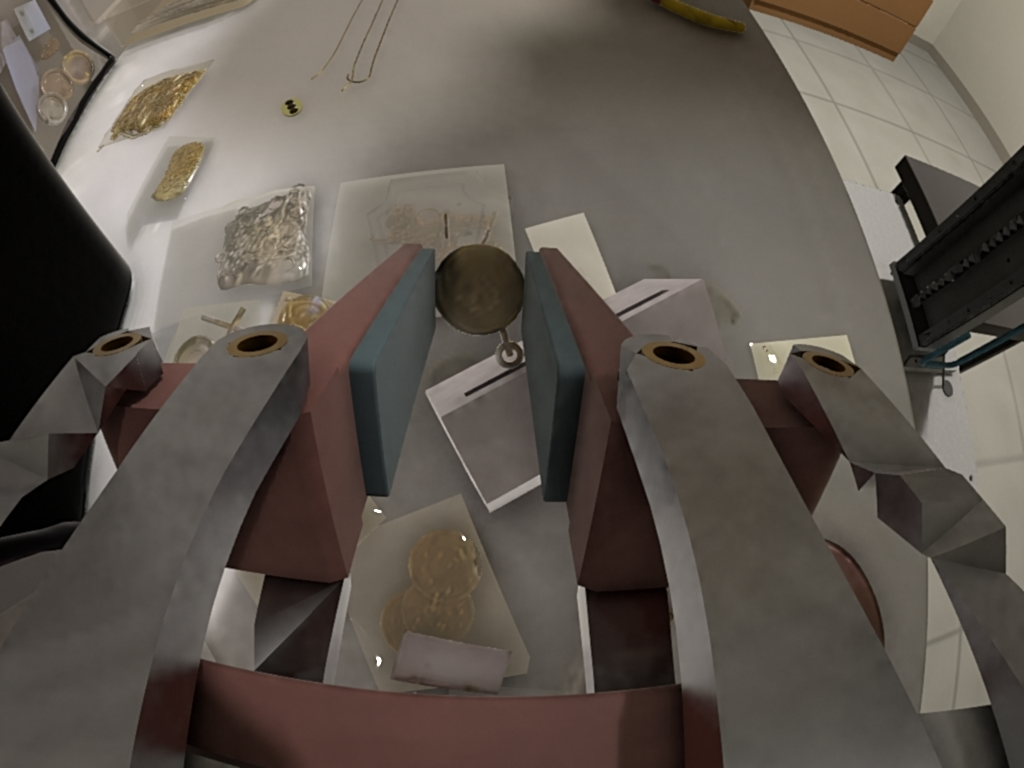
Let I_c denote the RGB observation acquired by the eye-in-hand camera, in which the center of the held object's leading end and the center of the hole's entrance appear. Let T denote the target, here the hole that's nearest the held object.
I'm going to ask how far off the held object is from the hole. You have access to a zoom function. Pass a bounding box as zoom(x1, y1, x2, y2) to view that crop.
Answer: zoom(410, 180, 680, 450)
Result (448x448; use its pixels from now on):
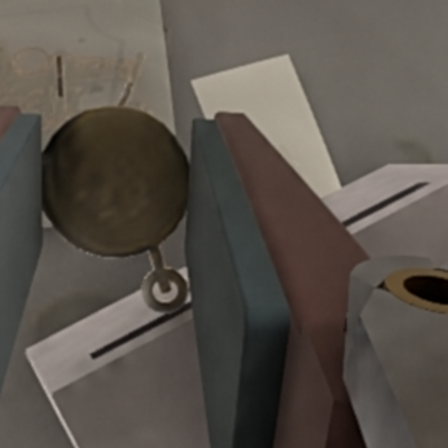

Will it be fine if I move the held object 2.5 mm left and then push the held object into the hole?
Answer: Not yet. Swing the held object's tail end 9° away from the camera, pivoting on its leading end. Roll it 20° counterclockwise, as seen from its tail end. Then make that move, and slide it straight in.

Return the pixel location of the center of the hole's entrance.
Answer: [160, 320]

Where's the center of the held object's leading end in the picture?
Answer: [174, 310]

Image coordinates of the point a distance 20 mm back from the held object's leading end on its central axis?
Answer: [117, 188]

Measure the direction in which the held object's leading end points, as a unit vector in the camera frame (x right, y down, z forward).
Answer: [0.39, 0.81, 0.43]

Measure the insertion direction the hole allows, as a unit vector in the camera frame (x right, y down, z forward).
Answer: [0.40, 0.87, 0.30]

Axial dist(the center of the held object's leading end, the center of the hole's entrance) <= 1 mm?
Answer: yes

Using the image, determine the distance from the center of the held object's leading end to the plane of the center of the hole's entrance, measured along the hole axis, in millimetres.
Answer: 0.5

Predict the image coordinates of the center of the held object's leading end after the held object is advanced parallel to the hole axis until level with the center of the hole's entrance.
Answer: [175, 313]

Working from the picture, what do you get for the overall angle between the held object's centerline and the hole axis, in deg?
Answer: 9
